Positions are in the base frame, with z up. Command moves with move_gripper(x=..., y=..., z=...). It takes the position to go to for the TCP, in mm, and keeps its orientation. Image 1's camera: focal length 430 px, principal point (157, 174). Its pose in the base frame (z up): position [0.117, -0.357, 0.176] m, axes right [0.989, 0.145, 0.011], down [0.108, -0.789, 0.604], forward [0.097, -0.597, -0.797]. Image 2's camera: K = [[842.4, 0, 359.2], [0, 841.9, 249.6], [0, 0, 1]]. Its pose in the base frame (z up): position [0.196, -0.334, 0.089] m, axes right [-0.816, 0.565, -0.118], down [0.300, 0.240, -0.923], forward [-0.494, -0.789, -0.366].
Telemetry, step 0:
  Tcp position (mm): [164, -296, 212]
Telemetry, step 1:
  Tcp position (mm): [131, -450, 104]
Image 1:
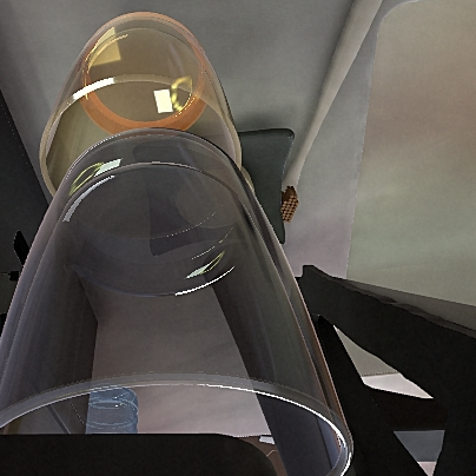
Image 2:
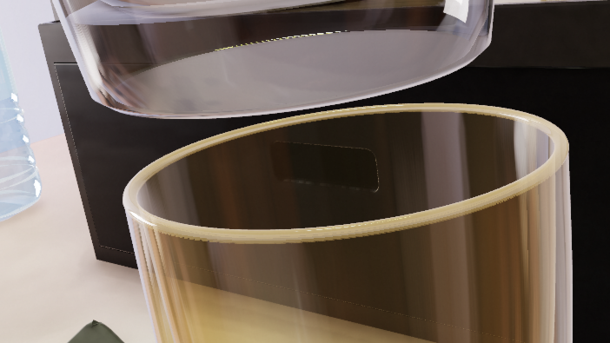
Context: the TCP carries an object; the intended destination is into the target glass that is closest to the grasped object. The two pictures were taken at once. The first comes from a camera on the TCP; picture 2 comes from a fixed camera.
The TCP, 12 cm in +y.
move_gripper(x=131, y=-330, z=104)
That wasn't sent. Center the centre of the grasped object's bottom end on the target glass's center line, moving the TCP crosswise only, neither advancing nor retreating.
move_gripper(x=126, y=-446, z=104)
